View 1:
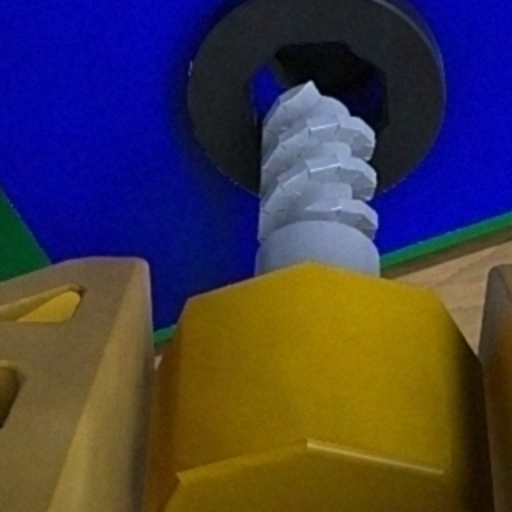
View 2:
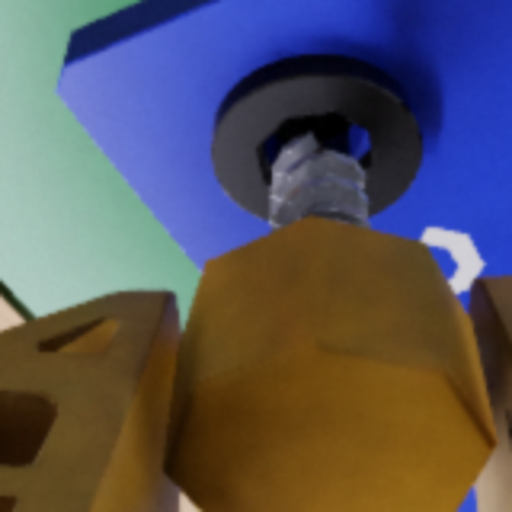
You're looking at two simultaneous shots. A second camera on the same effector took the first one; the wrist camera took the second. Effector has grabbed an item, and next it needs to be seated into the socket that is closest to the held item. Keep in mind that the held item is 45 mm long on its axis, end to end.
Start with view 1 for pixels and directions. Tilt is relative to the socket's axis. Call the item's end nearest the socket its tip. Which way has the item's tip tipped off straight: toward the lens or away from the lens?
Toward the lens, by 12°.
